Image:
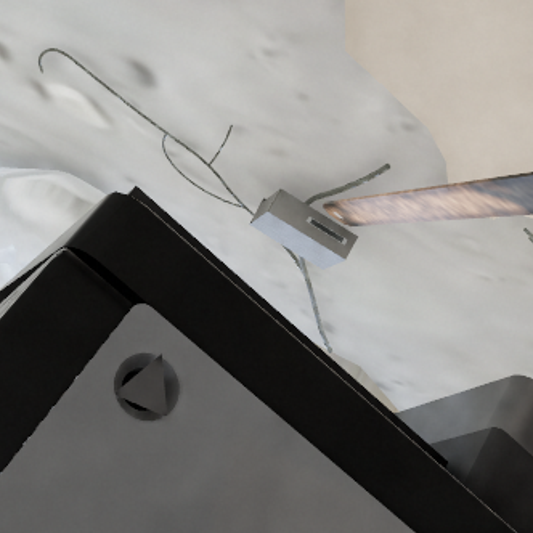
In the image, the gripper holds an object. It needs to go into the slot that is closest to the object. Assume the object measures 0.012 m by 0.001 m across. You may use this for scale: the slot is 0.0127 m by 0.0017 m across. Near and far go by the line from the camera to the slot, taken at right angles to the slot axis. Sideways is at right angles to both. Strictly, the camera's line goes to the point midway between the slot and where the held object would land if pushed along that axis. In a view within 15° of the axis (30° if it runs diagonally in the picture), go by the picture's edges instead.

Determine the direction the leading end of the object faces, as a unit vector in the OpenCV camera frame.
[-0.31, -0.02, 0.95]
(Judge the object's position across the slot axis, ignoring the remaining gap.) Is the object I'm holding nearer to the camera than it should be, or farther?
It's farther than it should be.
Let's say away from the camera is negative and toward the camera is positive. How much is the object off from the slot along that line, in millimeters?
-3 mm
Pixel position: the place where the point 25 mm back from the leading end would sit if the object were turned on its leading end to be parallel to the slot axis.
(354, 202)
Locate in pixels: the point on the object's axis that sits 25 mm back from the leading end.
(355, 212)
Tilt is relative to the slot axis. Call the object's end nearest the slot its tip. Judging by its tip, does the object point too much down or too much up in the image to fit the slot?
up
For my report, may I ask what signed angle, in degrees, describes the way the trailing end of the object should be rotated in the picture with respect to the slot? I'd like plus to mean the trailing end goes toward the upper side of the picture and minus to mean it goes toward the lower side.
+7°
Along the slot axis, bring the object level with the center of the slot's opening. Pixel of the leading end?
(330, 216)
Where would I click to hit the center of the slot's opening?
(327, 230)
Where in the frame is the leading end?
(332, 214)
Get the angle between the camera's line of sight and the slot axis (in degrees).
18
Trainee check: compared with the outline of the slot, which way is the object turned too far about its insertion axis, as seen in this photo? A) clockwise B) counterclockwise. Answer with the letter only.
A
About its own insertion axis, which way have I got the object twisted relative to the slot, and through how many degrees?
Clockwise, through 6 degrees.
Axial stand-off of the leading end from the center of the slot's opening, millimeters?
3 mm
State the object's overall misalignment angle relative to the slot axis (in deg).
7
